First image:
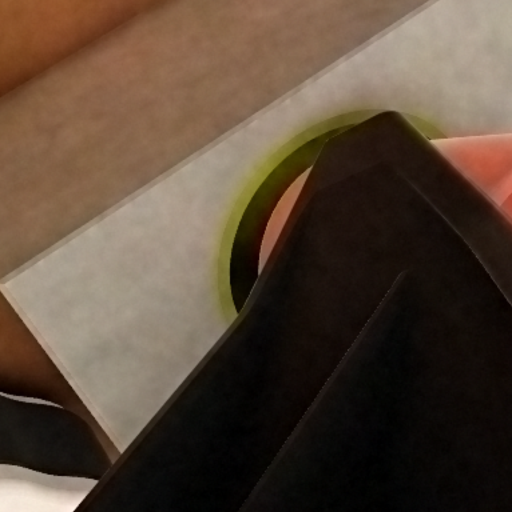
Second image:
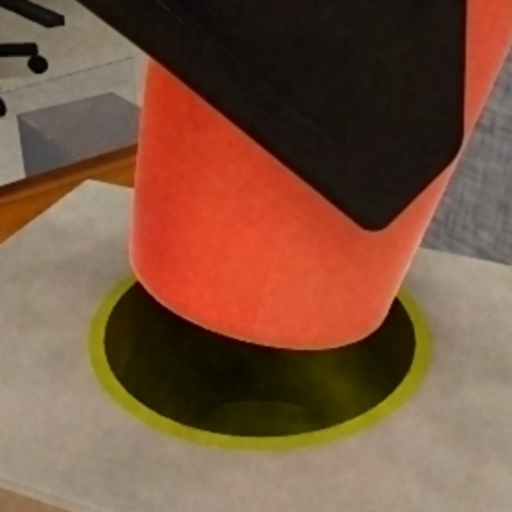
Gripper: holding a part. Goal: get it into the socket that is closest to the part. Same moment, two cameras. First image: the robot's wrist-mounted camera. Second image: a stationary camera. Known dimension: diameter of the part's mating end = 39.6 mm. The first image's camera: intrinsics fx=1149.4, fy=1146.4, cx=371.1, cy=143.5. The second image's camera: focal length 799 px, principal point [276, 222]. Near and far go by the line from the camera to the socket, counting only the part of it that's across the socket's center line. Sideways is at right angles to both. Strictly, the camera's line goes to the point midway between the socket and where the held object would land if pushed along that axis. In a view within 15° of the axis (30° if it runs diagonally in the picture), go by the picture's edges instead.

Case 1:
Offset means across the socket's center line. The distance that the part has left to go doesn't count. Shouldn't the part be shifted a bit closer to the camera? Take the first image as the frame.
No

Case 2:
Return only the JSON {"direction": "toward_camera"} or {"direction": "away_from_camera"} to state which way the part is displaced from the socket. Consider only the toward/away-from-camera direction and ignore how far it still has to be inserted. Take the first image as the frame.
{"direction": "toward_camera"}

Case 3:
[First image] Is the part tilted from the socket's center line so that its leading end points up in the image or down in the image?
down

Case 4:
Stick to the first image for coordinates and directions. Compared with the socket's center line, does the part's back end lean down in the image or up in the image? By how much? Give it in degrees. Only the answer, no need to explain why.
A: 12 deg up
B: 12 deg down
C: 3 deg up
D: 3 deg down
A

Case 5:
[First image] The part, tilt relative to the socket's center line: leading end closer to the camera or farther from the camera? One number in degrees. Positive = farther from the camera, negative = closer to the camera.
11

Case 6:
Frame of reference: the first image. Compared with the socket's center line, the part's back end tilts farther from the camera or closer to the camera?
closer
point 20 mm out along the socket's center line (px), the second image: [262, 187]
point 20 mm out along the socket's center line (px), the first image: [424, 309]
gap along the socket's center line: 4 mm
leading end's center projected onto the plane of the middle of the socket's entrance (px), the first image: [342, 246]
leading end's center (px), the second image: [255, 291]
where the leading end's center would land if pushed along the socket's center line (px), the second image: [254, 317]
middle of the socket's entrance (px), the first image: [352, 248]
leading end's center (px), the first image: [356, 257]
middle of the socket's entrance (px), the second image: [259, 324]
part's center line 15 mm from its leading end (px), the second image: [283, 183]
